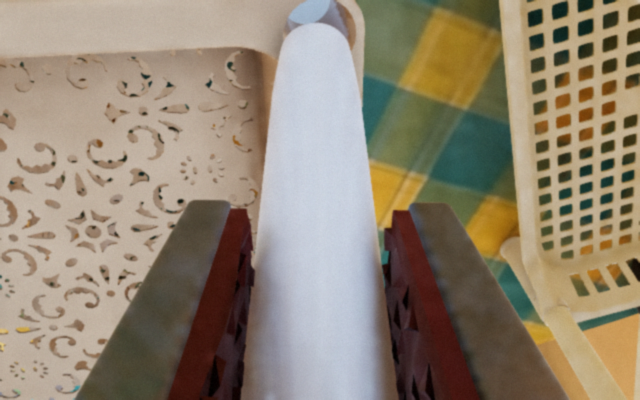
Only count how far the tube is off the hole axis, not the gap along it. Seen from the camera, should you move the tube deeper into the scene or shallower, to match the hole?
Shallower
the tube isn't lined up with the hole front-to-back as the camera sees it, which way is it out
back, away from the camera
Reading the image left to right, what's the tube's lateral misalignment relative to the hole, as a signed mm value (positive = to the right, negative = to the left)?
-2 mm
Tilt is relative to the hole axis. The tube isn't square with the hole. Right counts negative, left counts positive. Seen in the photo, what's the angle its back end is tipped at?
8°
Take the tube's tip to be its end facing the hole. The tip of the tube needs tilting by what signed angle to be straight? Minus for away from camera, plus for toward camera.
-6°
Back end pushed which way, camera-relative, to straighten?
Toward the camera.
